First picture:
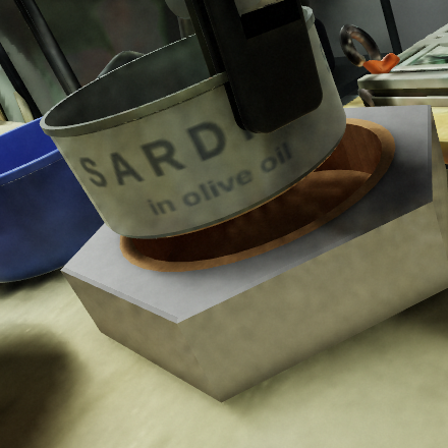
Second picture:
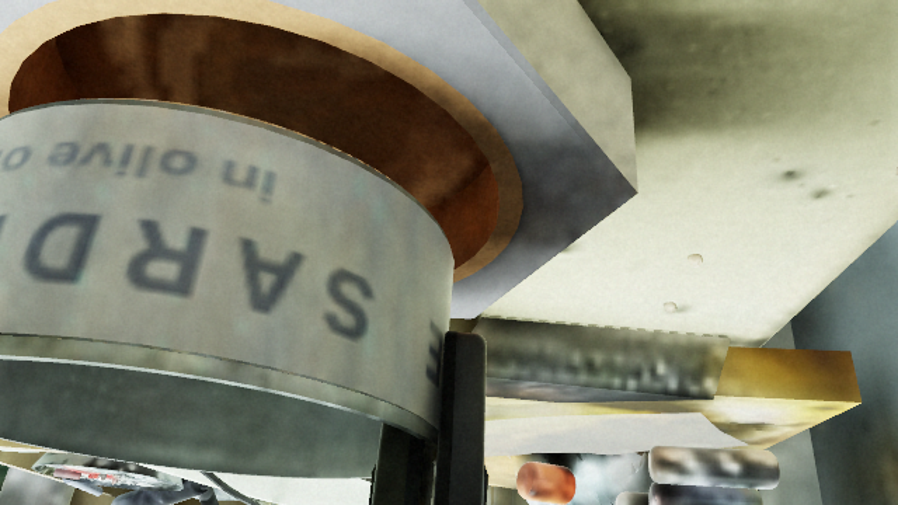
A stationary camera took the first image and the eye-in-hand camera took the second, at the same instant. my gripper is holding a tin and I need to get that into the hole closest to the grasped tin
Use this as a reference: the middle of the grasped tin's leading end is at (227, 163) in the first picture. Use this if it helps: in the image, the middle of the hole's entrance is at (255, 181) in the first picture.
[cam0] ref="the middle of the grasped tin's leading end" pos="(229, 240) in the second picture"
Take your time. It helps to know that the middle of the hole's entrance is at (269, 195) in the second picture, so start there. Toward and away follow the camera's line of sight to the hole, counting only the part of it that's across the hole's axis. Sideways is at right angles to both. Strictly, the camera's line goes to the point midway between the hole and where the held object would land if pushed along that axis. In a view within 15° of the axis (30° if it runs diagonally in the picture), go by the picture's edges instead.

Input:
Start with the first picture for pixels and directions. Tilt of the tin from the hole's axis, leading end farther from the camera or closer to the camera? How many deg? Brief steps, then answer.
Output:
If it were straight, the tin would be seen about 71° from end-on
It's seen about 70° from end-on
Its tail end leans 71 - 70 = 1° closer to the camera, so its leading end points farther from the camera
So: 1° farther

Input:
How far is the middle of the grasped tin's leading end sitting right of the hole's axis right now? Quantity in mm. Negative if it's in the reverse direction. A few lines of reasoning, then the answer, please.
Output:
Leading end at (227, 163), hole at (255, 181)
Gap along the axis ≈ 7.8 mm
Pushed straight in, it lands at (236, 184)
Its miss has a component of 18.8 px left
Scale that way ≈ 3.11 px/mm
Offset = 18.8 / 3.11 = 6.0 mm
So: -6.0

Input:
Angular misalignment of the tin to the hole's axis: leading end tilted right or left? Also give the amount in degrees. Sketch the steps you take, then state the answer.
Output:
Leading end at (227, 163)
30 mm back along its center line: (186, 76)
If it were straight, that would be at (188, 74)
The difference has a component of 2.6 px left
At about 3.41 px/mm, that's 2.6 / 3.41 = 0.8 mm
Its tail end leans asin(0.8 / 30) = 2° that way, so its leading end points right
So: 2° right

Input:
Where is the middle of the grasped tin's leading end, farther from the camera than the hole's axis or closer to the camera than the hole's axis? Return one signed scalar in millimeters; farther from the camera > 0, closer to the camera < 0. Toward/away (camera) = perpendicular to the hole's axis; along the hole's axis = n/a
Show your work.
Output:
The first picture: leading end at (227, 163), hole at (255, 181)
The second picture: leading end at (229, 240), hole at (269, 195)
Let g be the gap along the axis, d the offset away from the first picture's camera, and s the offset to the right in the first picture
s ≈ -6.1 mm
In the first picture it looks 8.8 mm out along the axis: 0.93 g + 0.37 d + 0.01 s = 8.8
In the second picture it looks -4.8 mm across the axis (right is positive): -0.99 d + 0.12 s = -4.8
Solving: g = 7.9 mm, d = 4.1 mm
So: 4.1

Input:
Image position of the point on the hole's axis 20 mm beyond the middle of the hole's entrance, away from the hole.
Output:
(231, 124)

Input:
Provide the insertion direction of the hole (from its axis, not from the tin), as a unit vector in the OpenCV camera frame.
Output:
[0.32, 0.85, 0.43]

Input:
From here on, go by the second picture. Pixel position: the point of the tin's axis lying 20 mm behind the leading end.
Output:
(204, 346)

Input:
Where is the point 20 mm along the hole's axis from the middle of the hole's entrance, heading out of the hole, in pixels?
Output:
(245, 296)

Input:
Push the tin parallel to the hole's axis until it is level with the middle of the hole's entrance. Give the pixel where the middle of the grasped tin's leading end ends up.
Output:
(239, 203)

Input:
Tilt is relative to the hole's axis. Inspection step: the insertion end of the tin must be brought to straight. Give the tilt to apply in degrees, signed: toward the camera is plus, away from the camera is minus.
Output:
-2°

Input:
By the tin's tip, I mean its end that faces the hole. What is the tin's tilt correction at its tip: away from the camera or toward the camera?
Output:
The tip needs 2° away from the camera.

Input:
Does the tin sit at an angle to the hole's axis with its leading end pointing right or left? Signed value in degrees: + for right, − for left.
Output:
-1
